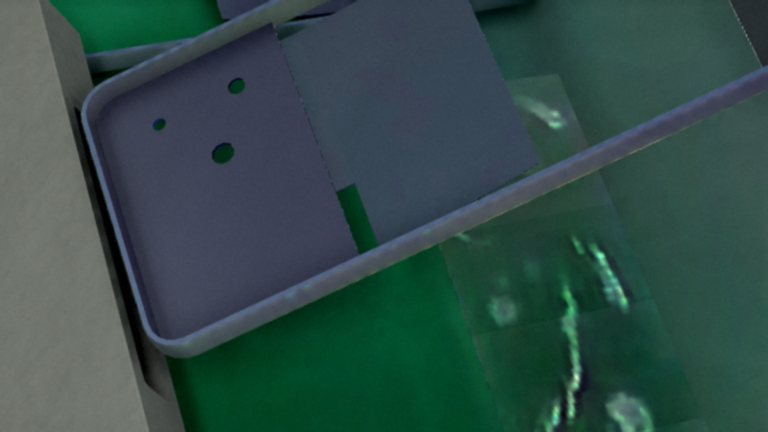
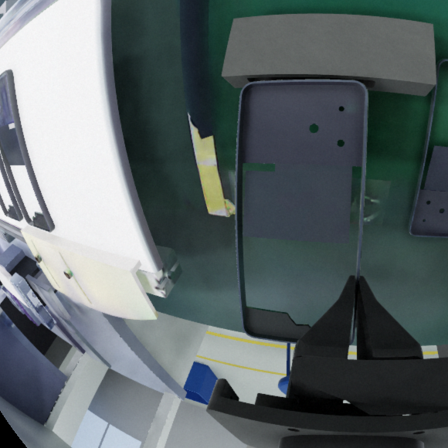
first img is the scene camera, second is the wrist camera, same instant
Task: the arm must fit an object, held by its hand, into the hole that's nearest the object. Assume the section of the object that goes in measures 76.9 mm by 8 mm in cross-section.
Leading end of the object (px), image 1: [116, 228]
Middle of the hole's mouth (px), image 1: [119, 248]
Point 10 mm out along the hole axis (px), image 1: [157, 230]
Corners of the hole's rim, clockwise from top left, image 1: [72, 103], [97, 128], [170, 404], [144, 382]
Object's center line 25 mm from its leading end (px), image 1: [213, 181]
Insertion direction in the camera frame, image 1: [-0.89, 0.43, 0.17]
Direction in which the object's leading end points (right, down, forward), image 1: [-0.90, 0.43, 0.12]
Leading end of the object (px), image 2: [303, 80]
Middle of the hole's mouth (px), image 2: [309, 81]
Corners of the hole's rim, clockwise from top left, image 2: [246, 78], [375, 80], [373, 88], [252, 84]
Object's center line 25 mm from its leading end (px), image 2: [300, 121]
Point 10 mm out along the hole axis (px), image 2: [308, 95]
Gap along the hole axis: 4 mm
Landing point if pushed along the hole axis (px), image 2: [303, 74]
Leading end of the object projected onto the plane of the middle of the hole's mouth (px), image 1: [100, 236]
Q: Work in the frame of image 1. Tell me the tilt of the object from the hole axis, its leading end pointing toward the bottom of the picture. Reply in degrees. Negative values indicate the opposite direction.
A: 0
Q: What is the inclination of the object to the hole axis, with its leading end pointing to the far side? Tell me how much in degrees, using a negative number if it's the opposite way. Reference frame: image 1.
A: -3
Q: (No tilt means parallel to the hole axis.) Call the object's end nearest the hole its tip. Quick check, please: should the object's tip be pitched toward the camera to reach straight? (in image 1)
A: No
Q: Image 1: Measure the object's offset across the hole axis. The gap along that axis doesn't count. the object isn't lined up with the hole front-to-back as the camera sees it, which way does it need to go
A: back, away from the camera
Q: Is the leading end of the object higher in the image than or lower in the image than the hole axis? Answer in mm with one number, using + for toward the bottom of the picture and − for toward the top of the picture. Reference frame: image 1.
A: -5
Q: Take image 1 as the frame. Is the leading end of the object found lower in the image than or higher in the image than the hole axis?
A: Higher
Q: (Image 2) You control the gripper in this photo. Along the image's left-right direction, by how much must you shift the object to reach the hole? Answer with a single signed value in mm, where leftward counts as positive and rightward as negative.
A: -4 mm
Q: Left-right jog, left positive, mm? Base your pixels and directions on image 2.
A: -4 mm
